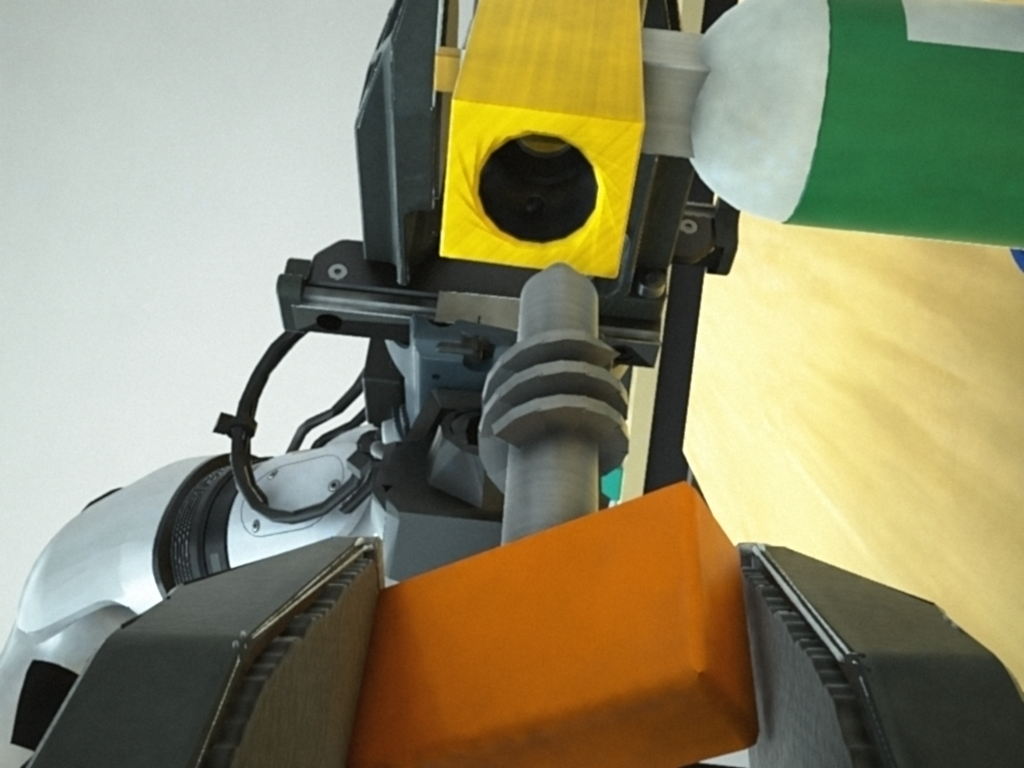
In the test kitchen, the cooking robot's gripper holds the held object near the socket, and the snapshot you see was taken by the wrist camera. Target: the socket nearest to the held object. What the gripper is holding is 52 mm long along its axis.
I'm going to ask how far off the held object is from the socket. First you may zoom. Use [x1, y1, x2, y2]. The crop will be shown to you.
[350, 40, 850, 540]
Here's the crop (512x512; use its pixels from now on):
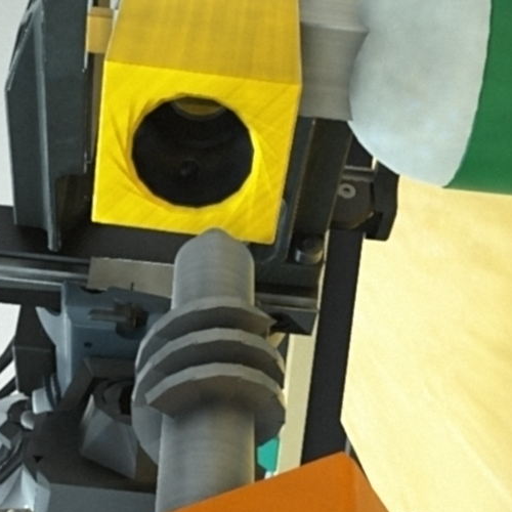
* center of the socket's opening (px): [191, 155]
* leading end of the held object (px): [215, 237]
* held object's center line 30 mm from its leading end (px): [205, 477]
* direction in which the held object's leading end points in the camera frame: [0.05, -0.66, 0.75]
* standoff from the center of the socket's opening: 18.9 mm
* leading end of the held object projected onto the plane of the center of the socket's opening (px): [220, 142]
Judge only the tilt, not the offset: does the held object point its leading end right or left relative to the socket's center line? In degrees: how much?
left, 0.5°
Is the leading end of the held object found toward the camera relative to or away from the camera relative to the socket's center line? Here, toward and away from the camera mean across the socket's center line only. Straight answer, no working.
toward
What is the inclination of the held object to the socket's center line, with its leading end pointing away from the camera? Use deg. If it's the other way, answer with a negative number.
-4.3
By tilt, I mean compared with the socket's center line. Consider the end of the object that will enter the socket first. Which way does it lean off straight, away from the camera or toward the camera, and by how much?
Toward the camera, 4.3°
